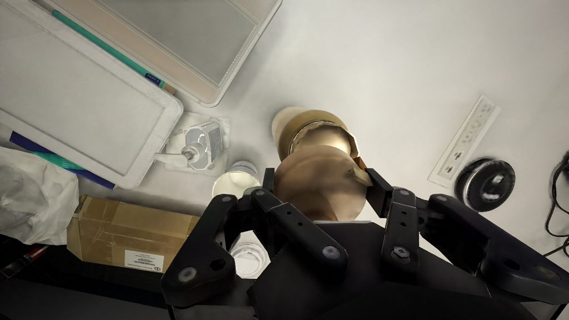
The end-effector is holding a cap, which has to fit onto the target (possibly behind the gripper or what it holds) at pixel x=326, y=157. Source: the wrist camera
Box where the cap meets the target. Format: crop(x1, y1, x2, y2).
crop(220, 90, 400, 270)
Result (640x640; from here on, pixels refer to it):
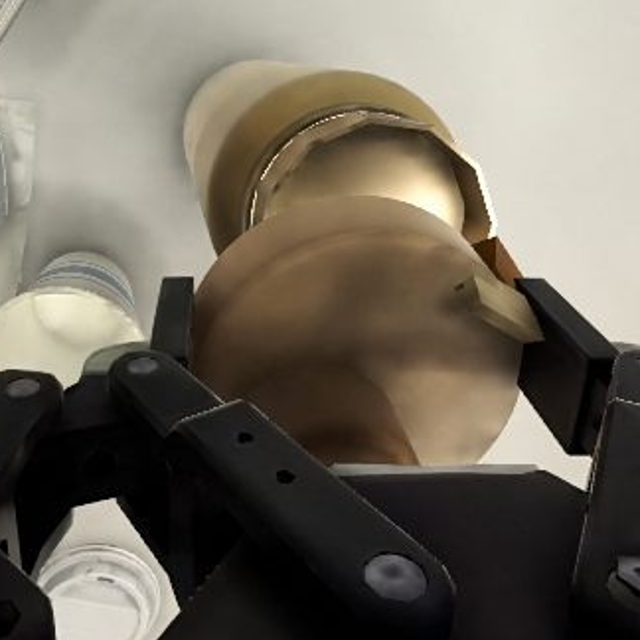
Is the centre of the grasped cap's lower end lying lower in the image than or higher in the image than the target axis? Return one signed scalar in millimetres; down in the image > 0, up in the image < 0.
17.6
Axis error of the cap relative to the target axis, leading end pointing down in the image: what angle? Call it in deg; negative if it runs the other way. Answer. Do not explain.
-7.3
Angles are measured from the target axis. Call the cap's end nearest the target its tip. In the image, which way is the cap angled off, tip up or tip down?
Tip up
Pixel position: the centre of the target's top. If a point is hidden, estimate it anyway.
(378, 240)
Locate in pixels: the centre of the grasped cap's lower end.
(339, 341)
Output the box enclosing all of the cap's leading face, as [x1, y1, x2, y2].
[183, 193, 491, 466]
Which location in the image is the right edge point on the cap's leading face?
(489, 336)
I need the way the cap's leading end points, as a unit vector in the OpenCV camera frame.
[-0.09, -0.39, 0.92]
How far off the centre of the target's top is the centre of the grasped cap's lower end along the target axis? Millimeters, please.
26.9 mm
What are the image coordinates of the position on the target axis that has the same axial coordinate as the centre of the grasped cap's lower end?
(411, 269)
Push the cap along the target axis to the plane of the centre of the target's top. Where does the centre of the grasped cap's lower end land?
(315, 303)
